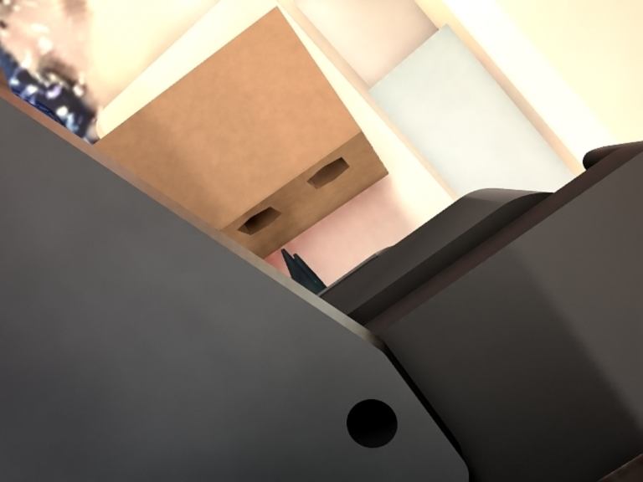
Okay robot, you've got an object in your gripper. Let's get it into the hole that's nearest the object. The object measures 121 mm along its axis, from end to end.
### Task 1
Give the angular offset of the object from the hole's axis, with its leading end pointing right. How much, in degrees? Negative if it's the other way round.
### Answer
-1.0
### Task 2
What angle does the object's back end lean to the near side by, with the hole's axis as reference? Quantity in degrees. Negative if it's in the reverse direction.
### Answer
-0.3
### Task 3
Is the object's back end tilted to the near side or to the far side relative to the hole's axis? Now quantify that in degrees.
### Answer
0.3° to the far side
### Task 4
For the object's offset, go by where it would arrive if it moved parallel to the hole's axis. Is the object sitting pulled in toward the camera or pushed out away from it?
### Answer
Pulled in toward the camera, 2.9 mm.
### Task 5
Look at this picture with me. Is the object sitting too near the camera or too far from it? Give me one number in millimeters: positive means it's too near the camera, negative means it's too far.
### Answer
+2.9 mm
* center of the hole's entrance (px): (259, 221)
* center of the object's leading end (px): (288, 251)
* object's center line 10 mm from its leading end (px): (308, 283)
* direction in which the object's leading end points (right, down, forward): [-0.53, -0.82, 0.24]
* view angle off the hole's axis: 71.0°
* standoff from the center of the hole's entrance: 12.1 mm
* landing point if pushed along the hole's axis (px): (265, 213)
